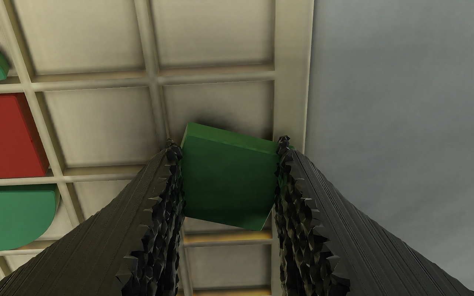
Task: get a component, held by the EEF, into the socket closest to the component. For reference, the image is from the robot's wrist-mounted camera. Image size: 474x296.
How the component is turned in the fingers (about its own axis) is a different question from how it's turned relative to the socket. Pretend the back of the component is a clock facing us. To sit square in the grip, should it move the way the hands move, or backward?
It should move backward, 16°.

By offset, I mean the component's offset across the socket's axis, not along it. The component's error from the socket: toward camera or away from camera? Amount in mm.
Away from camera, 6.1 mm.

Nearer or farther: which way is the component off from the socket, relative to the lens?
Farther

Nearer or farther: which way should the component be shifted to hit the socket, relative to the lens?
Nearer

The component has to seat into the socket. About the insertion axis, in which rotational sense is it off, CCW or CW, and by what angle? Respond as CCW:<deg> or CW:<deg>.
CW:20

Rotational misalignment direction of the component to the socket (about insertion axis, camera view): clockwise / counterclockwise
clockwise

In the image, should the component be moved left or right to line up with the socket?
Left

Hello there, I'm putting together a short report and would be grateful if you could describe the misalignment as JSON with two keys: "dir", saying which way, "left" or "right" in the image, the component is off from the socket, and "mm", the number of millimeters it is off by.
{"dir": "right", "mm": 1.8}
